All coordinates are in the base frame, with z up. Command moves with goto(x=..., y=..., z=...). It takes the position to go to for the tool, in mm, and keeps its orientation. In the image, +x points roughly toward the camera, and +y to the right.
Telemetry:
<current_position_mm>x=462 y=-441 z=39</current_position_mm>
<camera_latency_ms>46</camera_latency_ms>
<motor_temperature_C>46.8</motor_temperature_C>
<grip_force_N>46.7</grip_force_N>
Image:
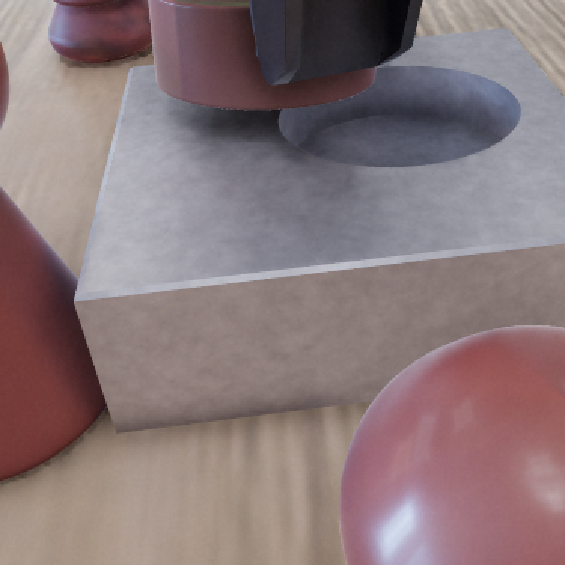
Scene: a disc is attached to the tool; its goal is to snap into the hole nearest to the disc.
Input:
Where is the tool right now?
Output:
x=462 y=-441 z=39

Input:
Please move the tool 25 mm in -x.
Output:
goto(x=437, y=-441, z=39)

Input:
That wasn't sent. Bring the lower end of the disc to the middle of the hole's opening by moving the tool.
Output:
goto(x=471, y=-418, z=35)
